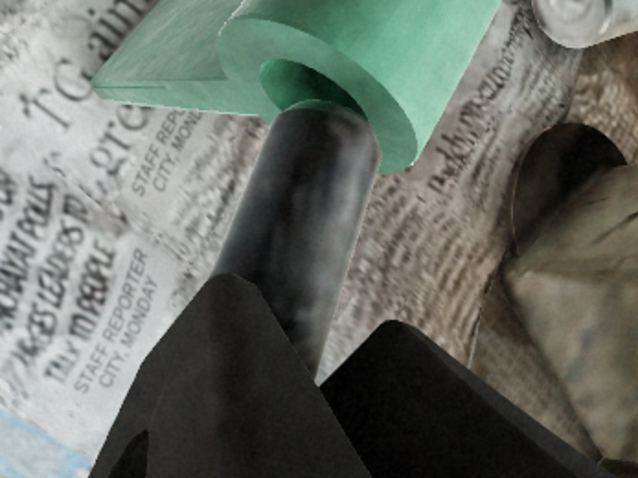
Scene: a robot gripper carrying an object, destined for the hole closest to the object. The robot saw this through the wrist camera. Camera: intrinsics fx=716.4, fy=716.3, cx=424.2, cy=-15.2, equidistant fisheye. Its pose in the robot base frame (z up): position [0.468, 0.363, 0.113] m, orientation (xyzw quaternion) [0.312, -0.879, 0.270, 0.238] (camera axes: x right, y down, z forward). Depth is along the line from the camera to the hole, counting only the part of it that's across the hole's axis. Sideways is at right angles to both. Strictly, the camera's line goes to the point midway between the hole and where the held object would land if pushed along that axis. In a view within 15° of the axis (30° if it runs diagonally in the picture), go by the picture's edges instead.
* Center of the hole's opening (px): [312, 103]
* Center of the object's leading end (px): [331, 126]
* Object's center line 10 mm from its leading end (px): [304, 202]
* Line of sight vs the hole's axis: 64.2°
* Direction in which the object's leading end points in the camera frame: [0.21, -0.68, 0.71]
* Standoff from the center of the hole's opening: 3.5 mm
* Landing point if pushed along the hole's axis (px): [346, 103]
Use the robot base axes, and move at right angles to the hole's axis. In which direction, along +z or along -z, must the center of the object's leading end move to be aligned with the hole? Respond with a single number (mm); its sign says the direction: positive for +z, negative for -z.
-5.6
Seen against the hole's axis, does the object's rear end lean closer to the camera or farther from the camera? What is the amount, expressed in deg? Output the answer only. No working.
7.6° closer
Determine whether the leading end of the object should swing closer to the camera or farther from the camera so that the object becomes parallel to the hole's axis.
Closer
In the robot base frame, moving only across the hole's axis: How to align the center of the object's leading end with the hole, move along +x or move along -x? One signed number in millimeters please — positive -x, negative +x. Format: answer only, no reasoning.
-1.7
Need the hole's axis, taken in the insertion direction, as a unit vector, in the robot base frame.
[0.00, -1.00, 0.00]
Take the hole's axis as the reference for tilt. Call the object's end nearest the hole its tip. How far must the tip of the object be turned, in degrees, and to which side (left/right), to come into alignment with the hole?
10.8 degrees, right
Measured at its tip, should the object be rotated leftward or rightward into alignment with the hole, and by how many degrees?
Rightward, 10.8°
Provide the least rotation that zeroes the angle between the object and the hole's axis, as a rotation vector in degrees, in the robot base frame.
[-10, 0, -8]
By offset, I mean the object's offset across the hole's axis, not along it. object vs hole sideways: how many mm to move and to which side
3.3 mm, left
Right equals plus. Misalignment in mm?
3.3 mm
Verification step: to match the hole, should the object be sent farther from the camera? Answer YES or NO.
YES
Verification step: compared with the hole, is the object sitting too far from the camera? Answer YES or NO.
NO
